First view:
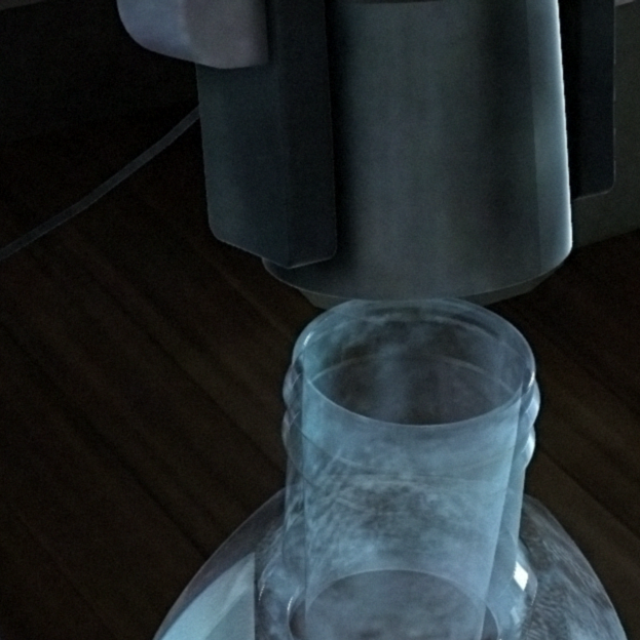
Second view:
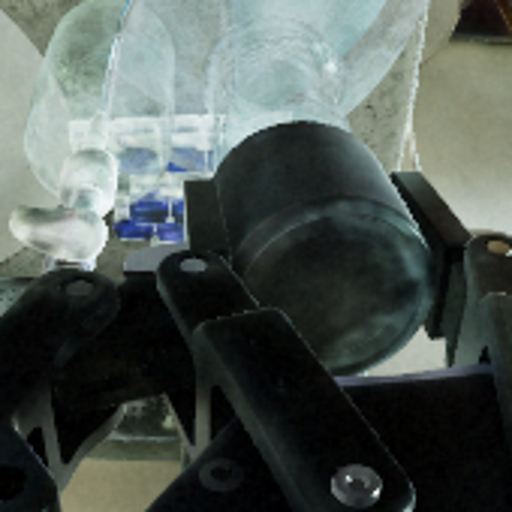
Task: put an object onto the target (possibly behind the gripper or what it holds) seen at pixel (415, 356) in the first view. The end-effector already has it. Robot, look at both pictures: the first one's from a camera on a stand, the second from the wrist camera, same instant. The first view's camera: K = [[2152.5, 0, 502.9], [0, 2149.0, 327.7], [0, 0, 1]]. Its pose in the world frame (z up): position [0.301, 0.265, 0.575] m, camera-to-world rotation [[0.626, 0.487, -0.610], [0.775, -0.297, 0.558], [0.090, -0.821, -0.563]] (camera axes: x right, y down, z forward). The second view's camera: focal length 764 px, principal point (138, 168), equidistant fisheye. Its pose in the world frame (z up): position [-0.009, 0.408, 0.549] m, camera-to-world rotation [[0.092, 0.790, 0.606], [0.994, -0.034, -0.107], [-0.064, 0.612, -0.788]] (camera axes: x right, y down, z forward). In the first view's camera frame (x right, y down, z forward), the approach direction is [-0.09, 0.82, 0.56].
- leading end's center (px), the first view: (417, 253)
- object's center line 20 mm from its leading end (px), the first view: (410, 113)
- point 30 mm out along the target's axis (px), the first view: (430, 174)
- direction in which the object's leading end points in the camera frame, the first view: [0.04, 0.94, 0.34]
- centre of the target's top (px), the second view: (286, 173)
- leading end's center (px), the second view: (298, 204)
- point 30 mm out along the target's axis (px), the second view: (297, 257)
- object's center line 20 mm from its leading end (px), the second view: (313, 244)
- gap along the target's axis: 15.5 mm
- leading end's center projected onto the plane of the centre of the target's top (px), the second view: (291, 164)
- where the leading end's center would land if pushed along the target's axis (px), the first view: (410, 344)
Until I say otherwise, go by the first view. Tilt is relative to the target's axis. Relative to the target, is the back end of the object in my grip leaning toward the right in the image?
No
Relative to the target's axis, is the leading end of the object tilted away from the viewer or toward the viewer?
toward
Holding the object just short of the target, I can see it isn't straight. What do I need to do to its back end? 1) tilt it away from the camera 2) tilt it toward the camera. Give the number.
2
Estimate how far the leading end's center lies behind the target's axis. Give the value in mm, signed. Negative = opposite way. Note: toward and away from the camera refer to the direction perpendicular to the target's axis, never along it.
+3.0
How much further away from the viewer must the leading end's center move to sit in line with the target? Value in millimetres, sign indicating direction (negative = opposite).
-3.0
